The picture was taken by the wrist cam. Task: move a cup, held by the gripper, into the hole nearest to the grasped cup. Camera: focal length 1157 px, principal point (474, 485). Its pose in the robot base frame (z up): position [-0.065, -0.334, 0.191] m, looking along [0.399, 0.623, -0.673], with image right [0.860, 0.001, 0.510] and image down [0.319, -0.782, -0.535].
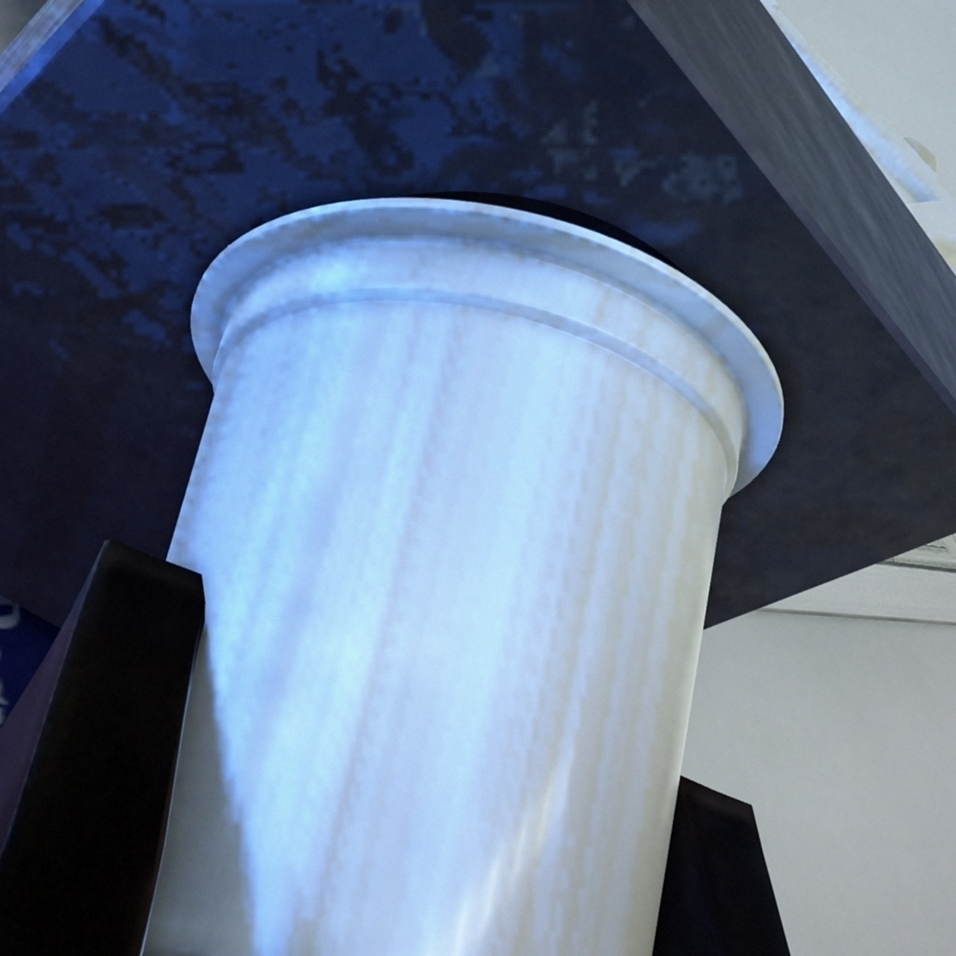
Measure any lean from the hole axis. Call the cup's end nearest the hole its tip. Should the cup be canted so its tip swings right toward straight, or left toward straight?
Left
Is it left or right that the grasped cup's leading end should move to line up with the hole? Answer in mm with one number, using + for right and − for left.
0
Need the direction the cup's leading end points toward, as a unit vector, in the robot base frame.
[0.06, 0.96, 0.28]
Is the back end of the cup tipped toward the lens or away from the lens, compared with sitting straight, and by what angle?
Away from the lens, 16°
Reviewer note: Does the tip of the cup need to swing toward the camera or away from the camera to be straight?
The tip needs to swing 16° away from the camera.
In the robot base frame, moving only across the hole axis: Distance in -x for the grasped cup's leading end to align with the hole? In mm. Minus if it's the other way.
-5
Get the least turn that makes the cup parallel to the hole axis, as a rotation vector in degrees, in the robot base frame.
[-16, 2, -2]
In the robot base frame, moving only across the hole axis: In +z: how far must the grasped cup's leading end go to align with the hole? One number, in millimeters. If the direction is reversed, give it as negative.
-11
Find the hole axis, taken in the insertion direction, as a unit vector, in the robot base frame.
[0.10, 1.00, 0.00]
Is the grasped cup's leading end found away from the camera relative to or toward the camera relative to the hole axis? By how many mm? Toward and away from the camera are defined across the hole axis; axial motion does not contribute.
toward, 12 mm
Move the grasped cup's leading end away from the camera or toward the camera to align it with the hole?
away
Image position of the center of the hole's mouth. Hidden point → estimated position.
(474, 414)
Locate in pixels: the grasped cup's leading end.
(480, 395)
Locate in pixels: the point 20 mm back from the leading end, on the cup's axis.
(428, 622)
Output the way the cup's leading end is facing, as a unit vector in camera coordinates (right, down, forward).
[0.20, -0.88, 0.43]
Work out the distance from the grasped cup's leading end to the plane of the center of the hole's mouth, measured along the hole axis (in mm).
9 mm
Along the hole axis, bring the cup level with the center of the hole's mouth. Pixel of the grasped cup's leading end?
(489, 322)
